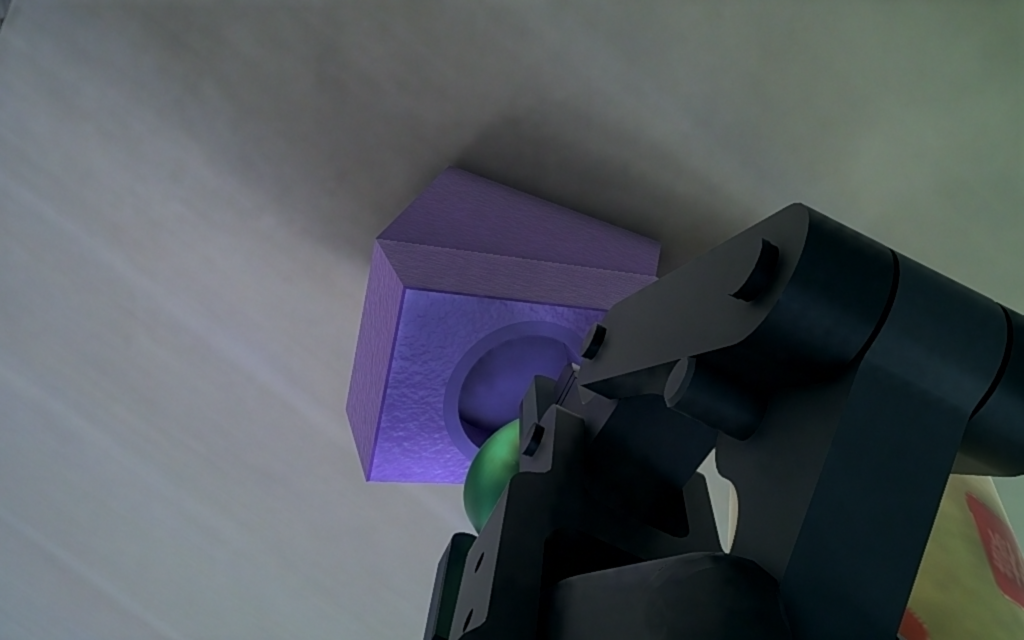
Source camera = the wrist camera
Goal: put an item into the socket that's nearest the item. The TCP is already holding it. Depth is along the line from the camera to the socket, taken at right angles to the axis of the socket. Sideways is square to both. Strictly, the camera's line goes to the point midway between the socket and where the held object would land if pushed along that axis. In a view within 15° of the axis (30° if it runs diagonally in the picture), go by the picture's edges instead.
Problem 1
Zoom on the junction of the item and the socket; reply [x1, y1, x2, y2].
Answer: [280, 220, 700, 640]
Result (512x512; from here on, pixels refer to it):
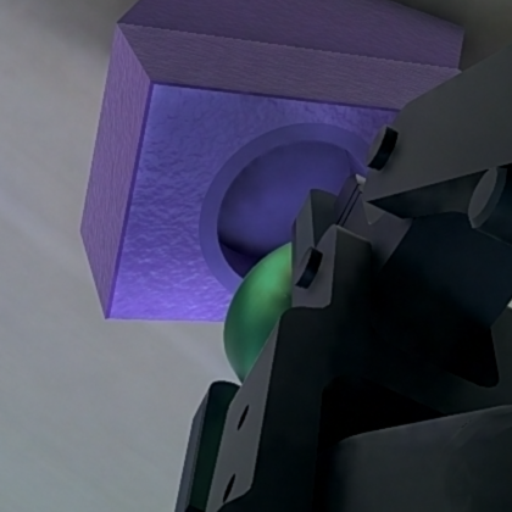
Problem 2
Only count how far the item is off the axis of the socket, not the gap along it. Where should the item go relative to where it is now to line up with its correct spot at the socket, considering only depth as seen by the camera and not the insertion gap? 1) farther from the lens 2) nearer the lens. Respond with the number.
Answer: 1
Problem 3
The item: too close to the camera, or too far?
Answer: Too close
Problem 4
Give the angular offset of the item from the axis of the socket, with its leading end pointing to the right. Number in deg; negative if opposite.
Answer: -4
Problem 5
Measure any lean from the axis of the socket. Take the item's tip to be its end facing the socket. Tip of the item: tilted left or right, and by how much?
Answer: Left by 4°
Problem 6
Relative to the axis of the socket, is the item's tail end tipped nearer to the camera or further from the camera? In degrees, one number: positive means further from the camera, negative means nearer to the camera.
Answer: 4
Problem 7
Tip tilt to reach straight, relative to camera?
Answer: 4° away from the camera.
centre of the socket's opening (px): [298, 217]
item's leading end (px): [307, 313]
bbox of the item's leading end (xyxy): [220, 230, 389, 391]
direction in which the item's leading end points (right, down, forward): [-0.39, -0.37, 0.84]
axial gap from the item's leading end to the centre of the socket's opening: 36 mm
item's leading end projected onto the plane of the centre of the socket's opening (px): [249, 220]
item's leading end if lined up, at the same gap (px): [363, 308]
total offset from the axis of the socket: 10 mm
